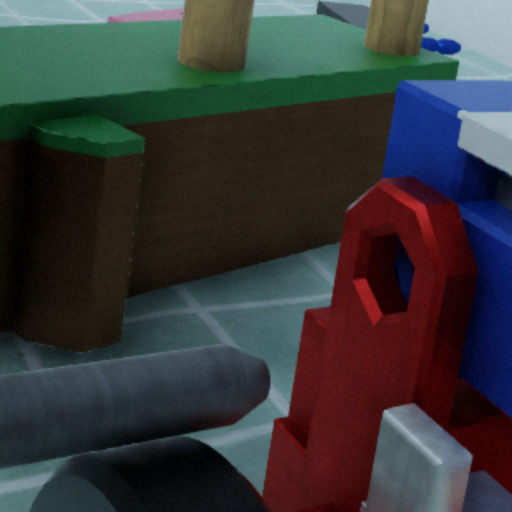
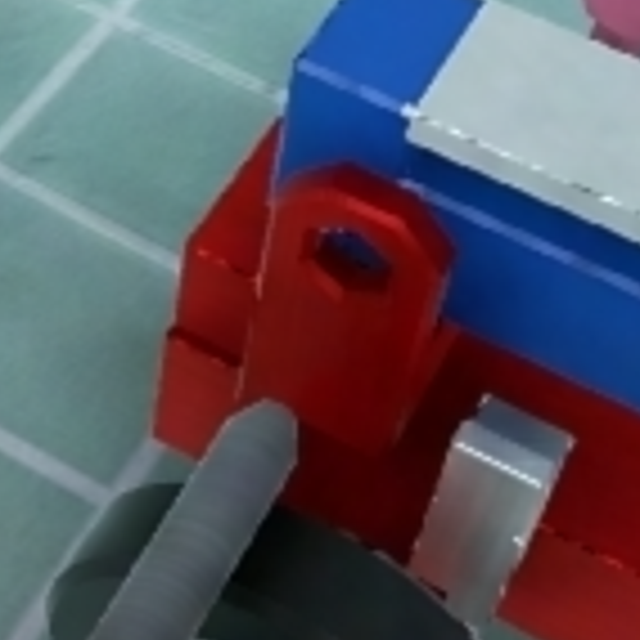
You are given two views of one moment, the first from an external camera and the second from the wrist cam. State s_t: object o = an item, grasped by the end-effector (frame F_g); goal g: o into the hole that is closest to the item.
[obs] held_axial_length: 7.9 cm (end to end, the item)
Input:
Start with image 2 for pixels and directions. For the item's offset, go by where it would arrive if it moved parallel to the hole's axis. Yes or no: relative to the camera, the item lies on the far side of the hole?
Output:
Yes
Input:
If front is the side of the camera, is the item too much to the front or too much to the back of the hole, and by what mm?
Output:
Too much to the back, 10.0 mm.
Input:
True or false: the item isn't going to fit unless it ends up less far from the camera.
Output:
True
